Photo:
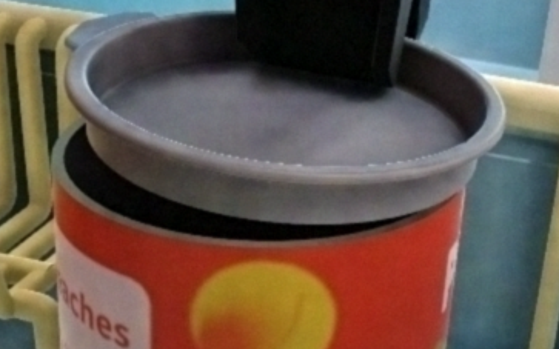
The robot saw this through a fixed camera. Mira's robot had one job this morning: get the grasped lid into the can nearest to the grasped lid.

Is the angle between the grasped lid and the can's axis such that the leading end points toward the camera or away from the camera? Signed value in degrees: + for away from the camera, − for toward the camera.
1
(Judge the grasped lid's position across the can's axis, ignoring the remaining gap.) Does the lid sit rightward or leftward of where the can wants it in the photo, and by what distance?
Rightward, 3.2 mm
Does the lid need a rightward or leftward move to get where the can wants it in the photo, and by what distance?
Leftward, 3.2 mm
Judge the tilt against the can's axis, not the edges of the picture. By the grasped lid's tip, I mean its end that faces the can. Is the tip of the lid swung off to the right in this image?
No.
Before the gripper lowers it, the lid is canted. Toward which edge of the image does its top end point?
Right
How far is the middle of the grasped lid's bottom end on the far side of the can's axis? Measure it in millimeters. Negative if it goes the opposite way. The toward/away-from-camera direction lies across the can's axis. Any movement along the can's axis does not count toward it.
-2.0
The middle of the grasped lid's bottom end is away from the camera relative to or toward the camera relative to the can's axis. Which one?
toward
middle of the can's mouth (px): (265, 150)
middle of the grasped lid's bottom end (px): (287, 131)
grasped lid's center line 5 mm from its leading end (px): (290, 101)
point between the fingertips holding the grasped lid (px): (340, 61)
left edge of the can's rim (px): (65, 145)
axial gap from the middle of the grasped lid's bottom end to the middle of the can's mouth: 4.2 mm
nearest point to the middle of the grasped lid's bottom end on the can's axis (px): (266, 125)
